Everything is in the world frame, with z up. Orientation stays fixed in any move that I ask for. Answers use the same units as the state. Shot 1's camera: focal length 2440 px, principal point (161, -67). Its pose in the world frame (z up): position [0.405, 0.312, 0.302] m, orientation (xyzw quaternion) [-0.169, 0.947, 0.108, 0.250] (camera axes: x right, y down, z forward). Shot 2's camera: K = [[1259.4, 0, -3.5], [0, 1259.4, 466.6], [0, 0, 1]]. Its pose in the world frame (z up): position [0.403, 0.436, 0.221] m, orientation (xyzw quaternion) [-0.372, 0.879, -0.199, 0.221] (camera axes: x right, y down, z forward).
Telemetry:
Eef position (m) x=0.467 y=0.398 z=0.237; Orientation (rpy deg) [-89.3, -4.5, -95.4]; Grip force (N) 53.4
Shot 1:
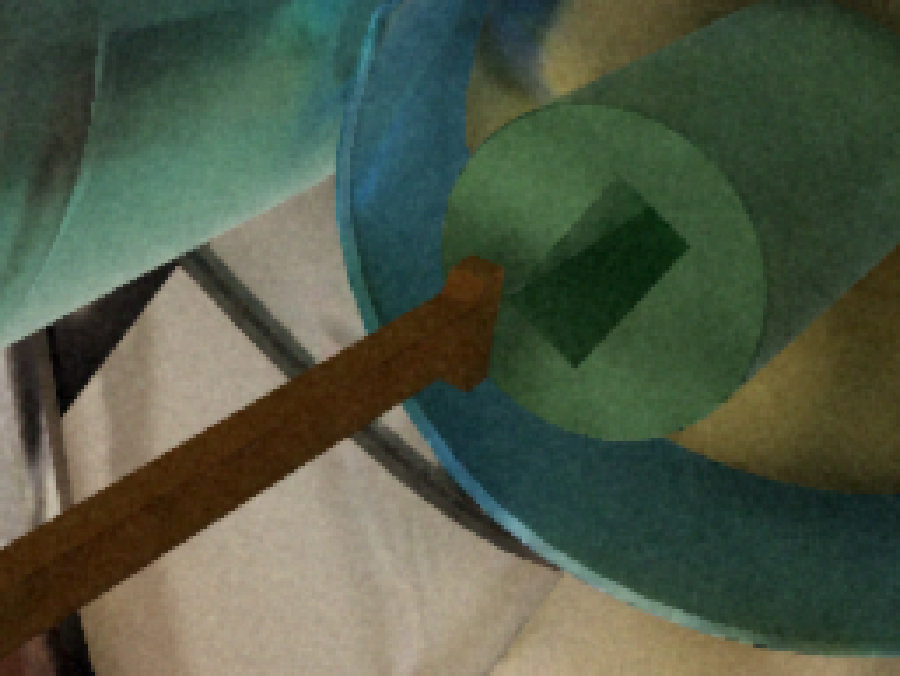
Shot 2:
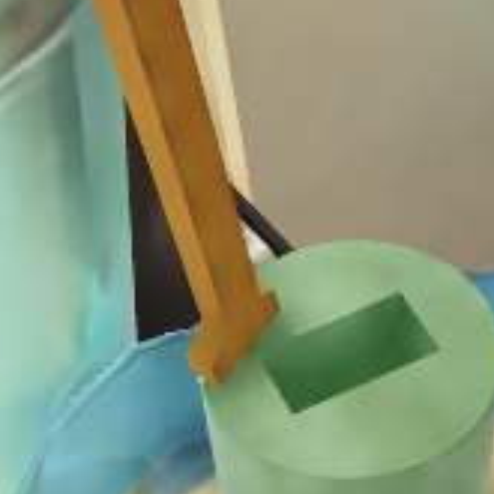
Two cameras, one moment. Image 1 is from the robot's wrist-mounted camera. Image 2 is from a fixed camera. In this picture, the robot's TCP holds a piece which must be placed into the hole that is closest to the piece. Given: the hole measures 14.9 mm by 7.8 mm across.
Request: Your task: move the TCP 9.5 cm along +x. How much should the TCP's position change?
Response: x=0.095 y=0.000 z=0.000
